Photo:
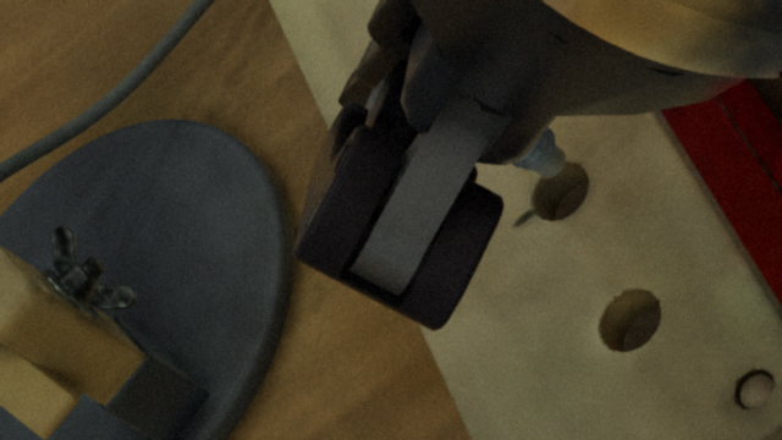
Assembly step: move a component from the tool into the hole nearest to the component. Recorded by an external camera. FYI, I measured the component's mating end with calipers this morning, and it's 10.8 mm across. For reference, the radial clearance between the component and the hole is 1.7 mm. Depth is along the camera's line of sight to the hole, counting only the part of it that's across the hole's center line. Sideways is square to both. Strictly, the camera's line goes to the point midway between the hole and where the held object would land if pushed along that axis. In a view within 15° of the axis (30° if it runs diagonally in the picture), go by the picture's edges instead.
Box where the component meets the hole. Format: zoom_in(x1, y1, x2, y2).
zoom_in(510, 90, 660, 240)
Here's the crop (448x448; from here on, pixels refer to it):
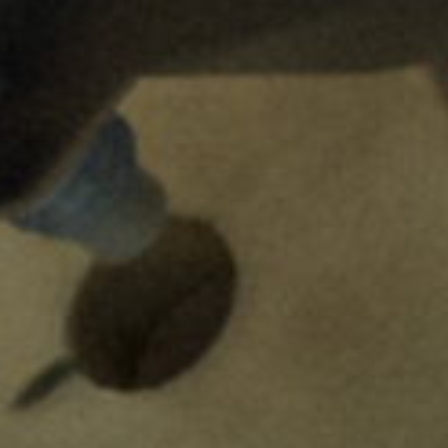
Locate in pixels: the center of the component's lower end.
[129, 222]
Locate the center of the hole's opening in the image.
[150, 303]
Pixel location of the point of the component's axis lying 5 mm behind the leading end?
[90, 189]
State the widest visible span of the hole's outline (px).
195 px
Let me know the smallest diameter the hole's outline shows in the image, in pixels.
143 px
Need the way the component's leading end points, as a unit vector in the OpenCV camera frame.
[0.61, 0.44, 0.66]
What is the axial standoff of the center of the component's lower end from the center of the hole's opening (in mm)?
13 mm
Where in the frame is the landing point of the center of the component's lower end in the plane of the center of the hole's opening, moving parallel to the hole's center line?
[217, 303]
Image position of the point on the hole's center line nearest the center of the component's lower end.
[62, 222]
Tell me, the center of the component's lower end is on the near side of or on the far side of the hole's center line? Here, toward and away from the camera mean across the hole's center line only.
near side
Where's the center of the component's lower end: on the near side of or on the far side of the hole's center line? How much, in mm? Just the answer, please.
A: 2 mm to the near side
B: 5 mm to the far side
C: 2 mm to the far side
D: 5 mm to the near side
D
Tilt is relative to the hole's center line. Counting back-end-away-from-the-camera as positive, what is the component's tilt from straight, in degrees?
3 degrees
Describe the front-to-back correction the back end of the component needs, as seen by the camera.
Leaning toward the camera
